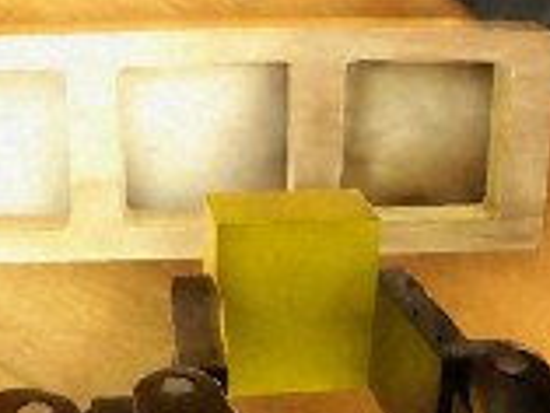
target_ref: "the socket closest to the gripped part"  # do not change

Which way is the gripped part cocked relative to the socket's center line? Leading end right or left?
Left
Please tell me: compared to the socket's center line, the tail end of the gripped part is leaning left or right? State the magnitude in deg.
4.3° right
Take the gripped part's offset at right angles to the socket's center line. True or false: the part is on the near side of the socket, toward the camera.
False
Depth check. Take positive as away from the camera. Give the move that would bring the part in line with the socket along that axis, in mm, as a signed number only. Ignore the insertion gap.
-14.2
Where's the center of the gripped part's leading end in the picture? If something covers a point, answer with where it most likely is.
(279, 273)
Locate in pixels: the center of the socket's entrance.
(206, 147)
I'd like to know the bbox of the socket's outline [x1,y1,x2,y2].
[114, 61, 294, 230]
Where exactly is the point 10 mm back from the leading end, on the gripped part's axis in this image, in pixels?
(290, 295)
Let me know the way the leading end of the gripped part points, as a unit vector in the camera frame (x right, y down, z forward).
[-0.04, -0.32, 0.95]
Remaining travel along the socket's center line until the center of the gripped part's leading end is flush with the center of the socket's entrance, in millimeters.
Unclear at this size: roughly 33 to 56 mm. A closer look would help.
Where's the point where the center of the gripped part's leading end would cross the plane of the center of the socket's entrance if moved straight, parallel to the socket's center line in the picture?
(257, 197)
